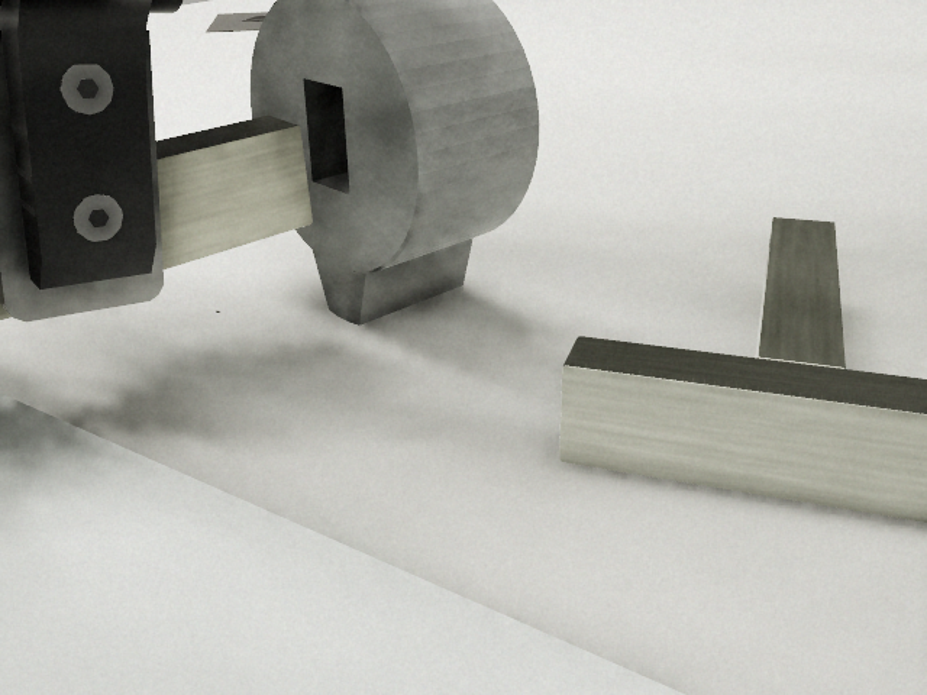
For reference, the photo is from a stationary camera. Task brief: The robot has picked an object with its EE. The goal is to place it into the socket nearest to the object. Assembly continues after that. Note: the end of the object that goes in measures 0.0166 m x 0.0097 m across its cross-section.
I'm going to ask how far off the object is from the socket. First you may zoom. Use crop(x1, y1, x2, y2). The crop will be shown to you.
crop(100, 0, 430, 330)
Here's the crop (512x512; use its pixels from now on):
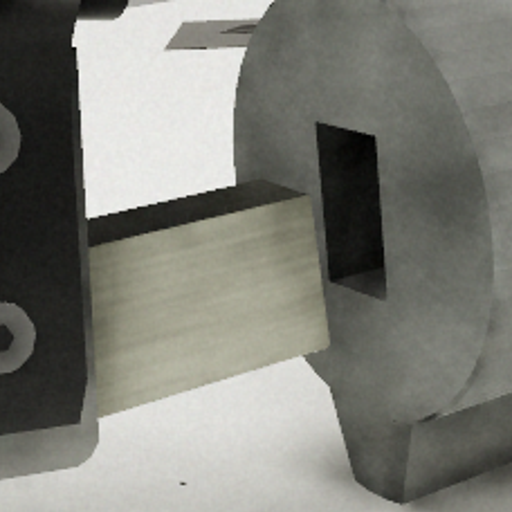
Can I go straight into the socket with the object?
Not yet. Swing the object's tail end 4° closer to the camera, pivoting on its leading end. Move the object 3.9 mm up in the image and 1.3 mm closer to the camera. Then guide it straight in.
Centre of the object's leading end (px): (298, 262)
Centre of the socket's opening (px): (351, 212)
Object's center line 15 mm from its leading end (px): (169, 297)
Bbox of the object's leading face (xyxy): [264, 177, 331, 346]
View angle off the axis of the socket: 57°
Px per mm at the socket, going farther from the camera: 5.1
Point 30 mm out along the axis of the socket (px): (96, 269)
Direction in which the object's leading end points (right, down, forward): [0.77, -0.34, 0.54]
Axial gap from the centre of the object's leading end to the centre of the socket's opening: 7.3 mm
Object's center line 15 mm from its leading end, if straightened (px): (173, 293)
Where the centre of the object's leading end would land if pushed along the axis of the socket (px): (353, 249)
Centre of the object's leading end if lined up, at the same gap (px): (295, 224)
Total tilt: 4°
